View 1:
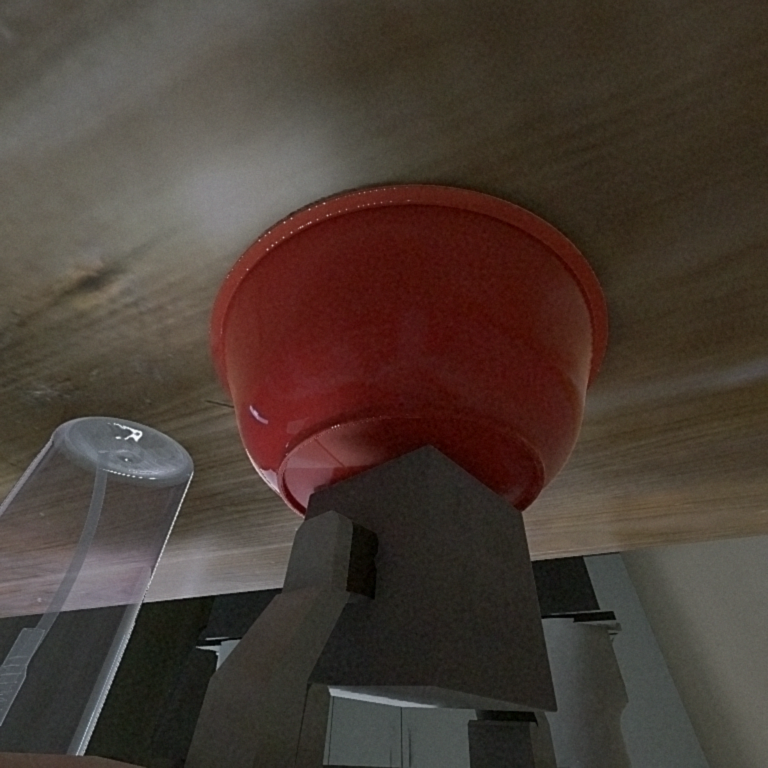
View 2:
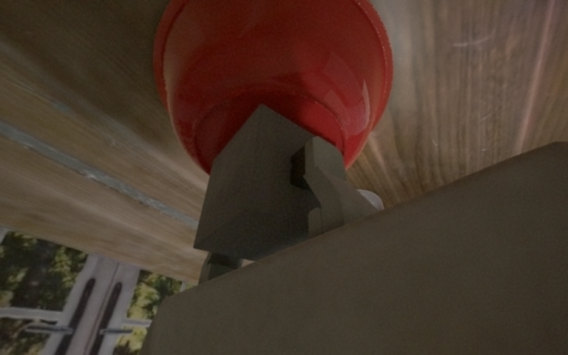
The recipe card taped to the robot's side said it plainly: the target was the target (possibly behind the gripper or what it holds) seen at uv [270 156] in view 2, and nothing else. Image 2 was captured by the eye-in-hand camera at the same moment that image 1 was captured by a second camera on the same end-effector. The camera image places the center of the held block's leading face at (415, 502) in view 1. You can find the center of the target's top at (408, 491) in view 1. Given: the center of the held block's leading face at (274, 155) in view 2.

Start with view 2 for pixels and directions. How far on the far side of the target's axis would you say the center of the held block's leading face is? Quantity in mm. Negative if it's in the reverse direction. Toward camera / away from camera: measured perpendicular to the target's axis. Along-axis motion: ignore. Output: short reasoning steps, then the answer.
View 2: leading end at (274, 155), target at (270, 156)
View 1: leading end at (415, 502), target at (408, 491)
Let g be the gap along the axis, d the offset away from view 2's camera, and s the offset to the right in view 2
s ≈ 2.8 mm
In view 2 it looks -0.5 mm out along the axis: 0.73 g + 0.68 d - 0.01 s = -0.5
In view 1 it looks 3.9 mm out along the axis: 0.89 g - 0.14 d + 0.43 s = 3.9
Solving: g = 2.5 mm, d = -3.4 mm
Final answer: -3.4
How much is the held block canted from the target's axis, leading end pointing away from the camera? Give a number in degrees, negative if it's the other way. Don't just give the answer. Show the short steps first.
If it were straight, the held block would be seen about 47° from end-on
It's seen about 50° from end-on
Its tail end leans 50 - 47 = 3° away from the camera, so its leading end points towards the camera
Final answer: -3
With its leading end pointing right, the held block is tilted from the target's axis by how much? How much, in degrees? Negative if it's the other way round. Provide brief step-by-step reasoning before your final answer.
Leading end at (274, 155)
50 mm back along its center line: (271, 238)
If it were straight, that would be at (270, 236)
The difference has a component of 1.3 px right
At about 2.19 px/mm, that's 1.3 / 2.19 = 0.6 mm
Its tail end leans asin(0.6 / 50) = 1° that way, so its leading end points left
Final answer: -1
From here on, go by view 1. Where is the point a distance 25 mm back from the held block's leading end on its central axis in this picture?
(414, 579)
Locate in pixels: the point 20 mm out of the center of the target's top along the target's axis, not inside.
(410, 550)
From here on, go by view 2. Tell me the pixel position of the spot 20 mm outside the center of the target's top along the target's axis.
(268, 182)
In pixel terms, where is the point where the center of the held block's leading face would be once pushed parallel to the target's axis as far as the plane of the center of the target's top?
(275, 152)
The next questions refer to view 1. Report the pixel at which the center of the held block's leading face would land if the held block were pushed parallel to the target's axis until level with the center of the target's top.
(415, 496)
